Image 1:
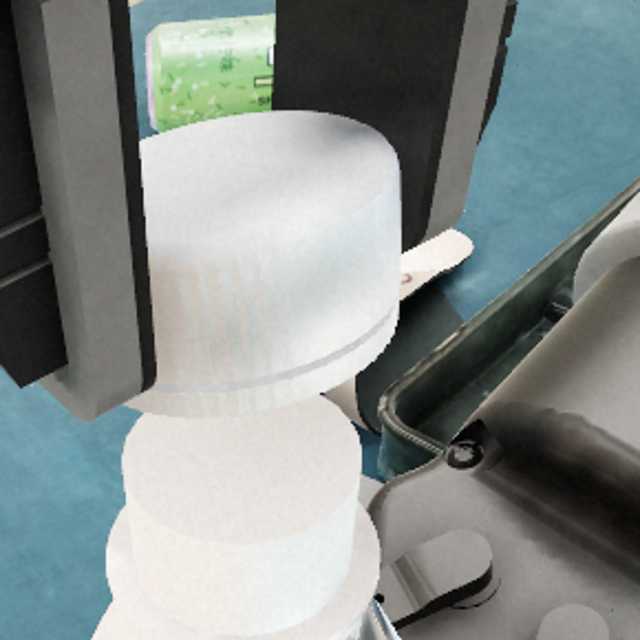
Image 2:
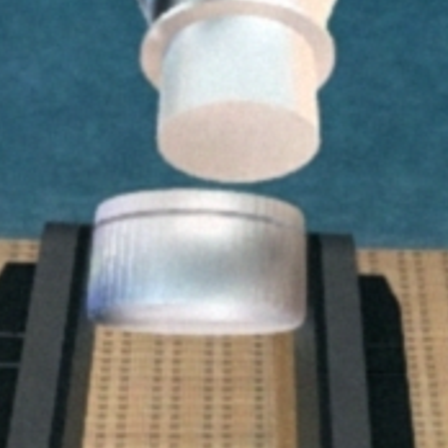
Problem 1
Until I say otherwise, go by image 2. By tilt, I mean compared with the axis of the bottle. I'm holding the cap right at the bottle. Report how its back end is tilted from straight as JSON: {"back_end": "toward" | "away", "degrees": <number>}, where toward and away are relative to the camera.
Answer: {"back_end": "away", "degrees": 13}
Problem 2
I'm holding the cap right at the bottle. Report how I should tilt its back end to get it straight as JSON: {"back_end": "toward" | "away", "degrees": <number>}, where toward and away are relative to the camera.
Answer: {"back_end": "toward", "degrees": 13}
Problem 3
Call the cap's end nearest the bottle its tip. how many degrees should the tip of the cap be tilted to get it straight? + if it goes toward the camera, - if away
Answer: -13°
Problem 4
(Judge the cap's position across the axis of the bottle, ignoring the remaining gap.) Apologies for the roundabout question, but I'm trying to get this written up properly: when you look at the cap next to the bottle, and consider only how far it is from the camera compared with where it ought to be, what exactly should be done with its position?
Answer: Move it closer to the camera
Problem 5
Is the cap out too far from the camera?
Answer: Yes
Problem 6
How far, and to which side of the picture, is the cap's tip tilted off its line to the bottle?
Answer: 2° to the right
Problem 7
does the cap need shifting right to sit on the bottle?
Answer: yes
